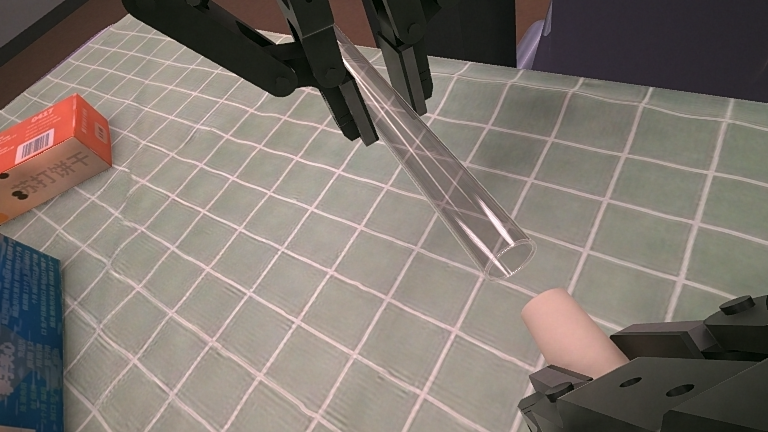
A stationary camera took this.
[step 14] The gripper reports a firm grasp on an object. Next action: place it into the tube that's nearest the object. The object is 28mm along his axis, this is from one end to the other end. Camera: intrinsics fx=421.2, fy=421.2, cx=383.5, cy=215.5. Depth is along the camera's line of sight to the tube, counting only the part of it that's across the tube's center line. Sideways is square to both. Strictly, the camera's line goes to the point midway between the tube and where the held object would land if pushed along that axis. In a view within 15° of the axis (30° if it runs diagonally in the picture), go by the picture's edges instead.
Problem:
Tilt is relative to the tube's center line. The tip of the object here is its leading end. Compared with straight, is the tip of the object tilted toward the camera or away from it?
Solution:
The tip is tilted 4° away from the camera.

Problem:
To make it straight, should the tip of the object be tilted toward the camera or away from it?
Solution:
The tip should be tilted 4° toward the camera.

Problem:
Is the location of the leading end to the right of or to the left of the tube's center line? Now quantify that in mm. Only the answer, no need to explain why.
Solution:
0.6 mm left

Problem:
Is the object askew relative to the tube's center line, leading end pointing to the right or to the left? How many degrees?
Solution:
4° right

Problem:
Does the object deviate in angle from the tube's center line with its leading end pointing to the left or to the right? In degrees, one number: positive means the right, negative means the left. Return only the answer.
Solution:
+4

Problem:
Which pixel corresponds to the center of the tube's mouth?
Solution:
[511, 262]

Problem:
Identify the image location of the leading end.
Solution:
[542, 303]

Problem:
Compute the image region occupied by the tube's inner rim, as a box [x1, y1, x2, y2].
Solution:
[489, 244, 534, 280]

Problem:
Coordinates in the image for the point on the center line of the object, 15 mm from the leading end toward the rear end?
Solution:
[574, 346]

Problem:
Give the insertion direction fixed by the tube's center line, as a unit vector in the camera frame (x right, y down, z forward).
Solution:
[-0.42, -0.66, 0.62]

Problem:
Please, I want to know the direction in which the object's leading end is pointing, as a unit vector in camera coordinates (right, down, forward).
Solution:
[-0.33, -0.67, 0.67]

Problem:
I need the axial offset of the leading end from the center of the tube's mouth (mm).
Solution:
16.3

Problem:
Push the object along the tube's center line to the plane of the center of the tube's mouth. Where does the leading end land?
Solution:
[510, 263]

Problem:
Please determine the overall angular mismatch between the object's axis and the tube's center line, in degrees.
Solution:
6
